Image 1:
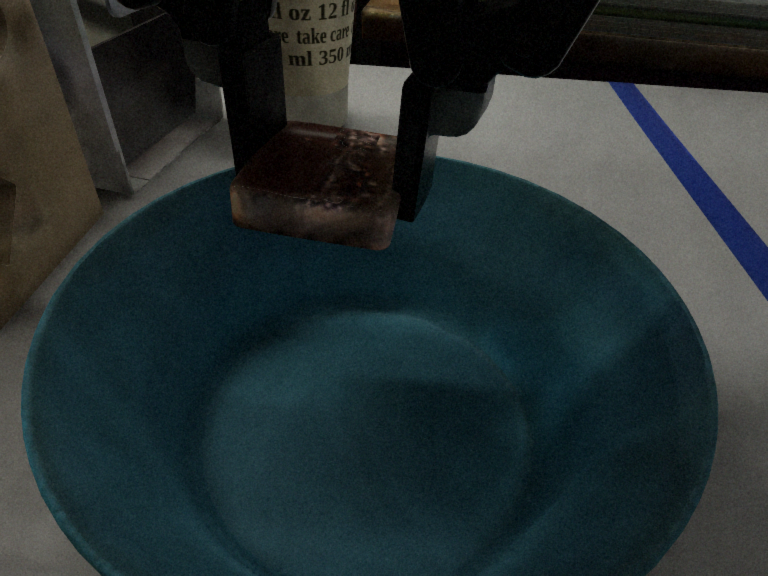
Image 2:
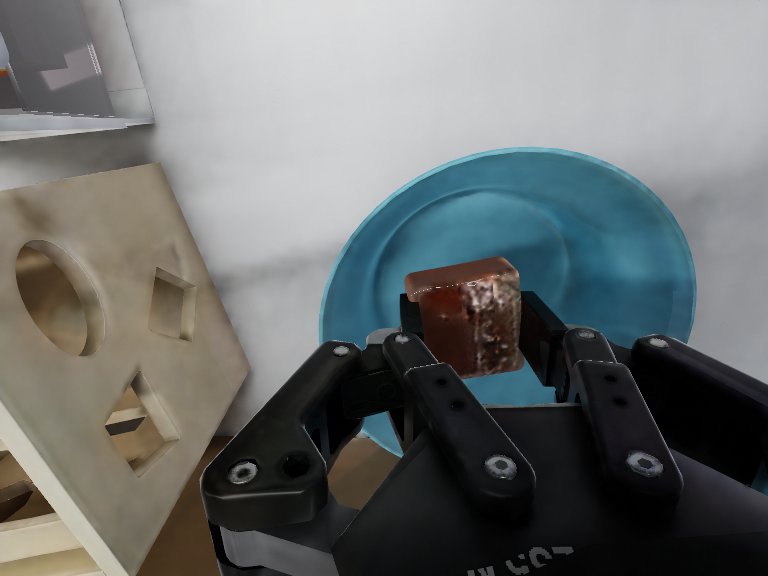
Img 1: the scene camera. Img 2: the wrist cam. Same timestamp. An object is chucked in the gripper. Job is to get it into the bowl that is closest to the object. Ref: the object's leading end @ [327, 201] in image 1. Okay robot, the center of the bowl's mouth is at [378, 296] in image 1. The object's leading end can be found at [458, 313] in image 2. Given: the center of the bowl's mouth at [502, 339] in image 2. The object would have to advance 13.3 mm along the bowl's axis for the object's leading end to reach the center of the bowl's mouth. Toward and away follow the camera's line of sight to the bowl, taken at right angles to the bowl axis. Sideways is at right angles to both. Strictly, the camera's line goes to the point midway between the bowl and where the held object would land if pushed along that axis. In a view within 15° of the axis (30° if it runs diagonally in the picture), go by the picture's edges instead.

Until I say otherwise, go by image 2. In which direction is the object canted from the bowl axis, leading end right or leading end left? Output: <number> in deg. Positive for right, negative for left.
-2
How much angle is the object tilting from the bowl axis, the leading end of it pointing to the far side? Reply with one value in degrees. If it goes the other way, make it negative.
3
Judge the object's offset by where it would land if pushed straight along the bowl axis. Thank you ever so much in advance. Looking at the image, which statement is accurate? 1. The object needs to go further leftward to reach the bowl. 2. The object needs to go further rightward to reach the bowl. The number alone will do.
2
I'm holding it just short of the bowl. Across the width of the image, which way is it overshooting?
To the left.
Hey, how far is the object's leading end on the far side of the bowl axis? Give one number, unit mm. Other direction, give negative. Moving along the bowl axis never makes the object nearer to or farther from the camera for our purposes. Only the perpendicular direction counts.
-28.9
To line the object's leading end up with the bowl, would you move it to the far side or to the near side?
far side
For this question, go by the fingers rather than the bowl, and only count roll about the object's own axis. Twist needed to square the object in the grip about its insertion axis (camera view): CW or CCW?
CW
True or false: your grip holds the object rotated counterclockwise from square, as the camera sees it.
True
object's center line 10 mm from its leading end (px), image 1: [327, 171]
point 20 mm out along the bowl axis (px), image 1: [382, 239]
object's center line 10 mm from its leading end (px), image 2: [462, 323]
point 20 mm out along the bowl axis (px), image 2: [514, 362]
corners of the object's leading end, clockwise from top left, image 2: [399, 271], [505, 253], [514, 353], [416, 368]
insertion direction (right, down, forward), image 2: [0.01, -0.38, 0.92]
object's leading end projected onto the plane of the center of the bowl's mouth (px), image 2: [454, 301]
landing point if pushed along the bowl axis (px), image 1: [328, 237]
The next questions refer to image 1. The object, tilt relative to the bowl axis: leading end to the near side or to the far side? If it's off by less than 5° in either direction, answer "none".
none
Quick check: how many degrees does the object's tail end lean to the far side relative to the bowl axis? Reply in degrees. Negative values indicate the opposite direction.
4
